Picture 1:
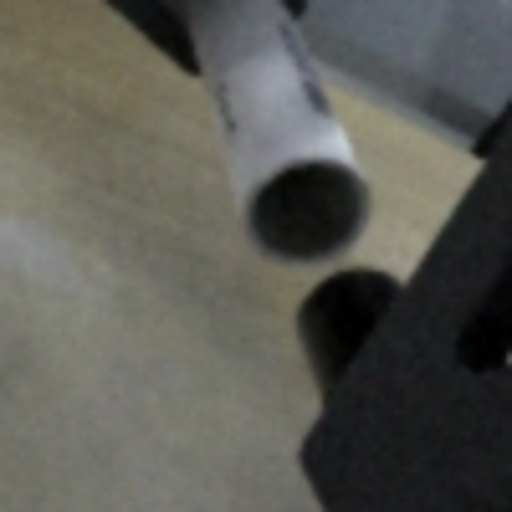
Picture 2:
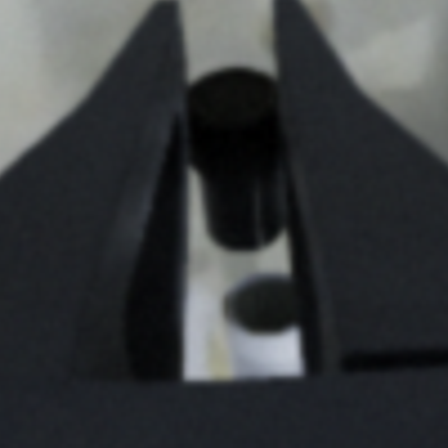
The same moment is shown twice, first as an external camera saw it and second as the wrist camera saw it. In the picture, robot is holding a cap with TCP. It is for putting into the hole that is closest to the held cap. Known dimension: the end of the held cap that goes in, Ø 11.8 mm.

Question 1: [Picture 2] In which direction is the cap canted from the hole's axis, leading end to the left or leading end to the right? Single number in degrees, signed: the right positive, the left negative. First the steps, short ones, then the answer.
Leading end at (246, 224)
20 mm back along its center line: (234, 117)
If it were straight, that would be at (234, 112)
The difference has a component of 0.2 px to the right
At about 7.55 px/mm, that's 0.2 / 7.55 = 0.0 mm
Its rear end leans asin(0.0 / 20) = 0° that way
Answer: 0

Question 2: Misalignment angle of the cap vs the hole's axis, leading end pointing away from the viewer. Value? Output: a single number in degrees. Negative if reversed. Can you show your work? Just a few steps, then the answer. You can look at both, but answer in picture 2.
Leading end at (246, 224)
20 mm back along its center line: (234, 117)
If it were straight, that would be at (234, 112)
The difference has a component of 5.1 px toward the viewer
At about 4.46 px/mm, that's 5.1 / 4.46 = 1.1 mm
Its rear end leans asin(1.1 / 20) = 3° that way, so its leading end points away from the viewer
Answer: 3
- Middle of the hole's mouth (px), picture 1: (307, 213)
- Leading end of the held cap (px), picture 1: (352, 316)
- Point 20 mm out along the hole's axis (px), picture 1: (348, 326)
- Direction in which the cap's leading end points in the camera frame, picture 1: [-0.22, -0.44, 0.87]
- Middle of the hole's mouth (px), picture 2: (268, 303)
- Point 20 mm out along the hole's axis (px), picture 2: (258, 204)
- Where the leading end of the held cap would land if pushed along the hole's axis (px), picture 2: (254, 305)
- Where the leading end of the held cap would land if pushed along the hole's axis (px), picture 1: (318, 225)
